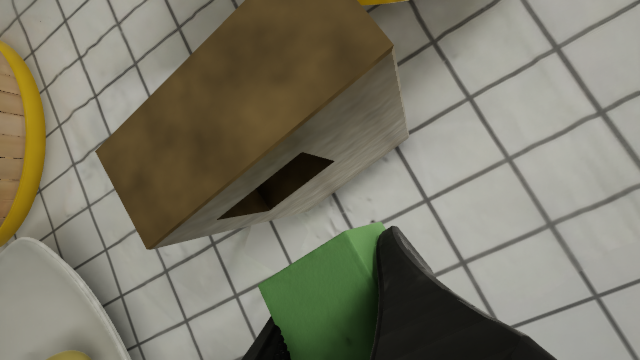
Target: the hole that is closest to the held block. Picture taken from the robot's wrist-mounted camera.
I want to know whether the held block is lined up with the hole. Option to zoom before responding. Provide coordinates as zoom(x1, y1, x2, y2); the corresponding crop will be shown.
zoom(170, 90, 440, 360)
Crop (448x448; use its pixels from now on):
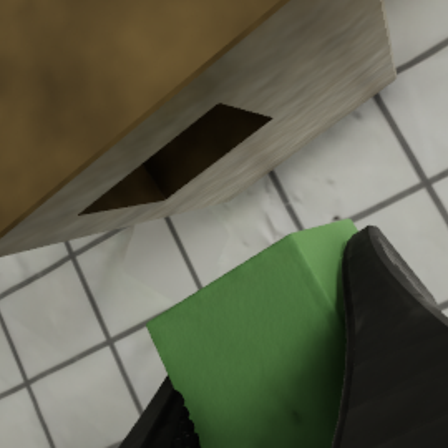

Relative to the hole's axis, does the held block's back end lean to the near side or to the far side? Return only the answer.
near side

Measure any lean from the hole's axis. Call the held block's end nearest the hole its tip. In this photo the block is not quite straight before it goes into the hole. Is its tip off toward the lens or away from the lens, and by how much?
Away from the lens, 5.1°

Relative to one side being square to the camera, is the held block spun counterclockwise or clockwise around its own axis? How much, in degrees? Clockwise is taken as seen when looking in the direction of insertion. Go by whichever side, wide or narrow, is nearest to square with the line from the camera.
counterclockwise, 26.8°

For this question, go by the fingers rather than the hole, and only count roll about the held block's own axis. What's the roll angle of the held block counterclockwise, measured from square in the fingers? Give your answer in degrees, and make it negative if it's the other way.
+2.7

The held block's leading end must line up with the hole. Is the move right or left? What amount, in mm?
left, 0.3 mm

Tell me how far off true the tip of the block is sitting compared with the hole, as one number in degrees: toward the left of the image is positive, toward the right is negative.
-5.2°

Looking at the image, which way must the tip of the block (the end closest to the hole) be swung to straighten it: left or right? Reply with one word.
left

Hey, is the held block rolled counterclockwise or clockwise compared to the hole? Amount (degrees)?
counterclockwise, 6.3°

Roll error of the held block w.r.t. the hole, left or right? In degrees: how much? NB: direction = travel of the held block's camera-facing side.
left, 6.3°
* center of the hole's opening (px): [187, 161]
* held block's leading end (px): [256, 265]
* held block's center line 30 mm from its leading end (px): [335, 413]
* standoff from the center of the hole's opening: 25.7 mm
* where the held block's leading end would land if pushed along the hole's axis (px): [188, 159]
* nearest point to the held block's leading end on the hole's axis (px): [255, 266]
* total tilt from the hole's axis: 7.3°
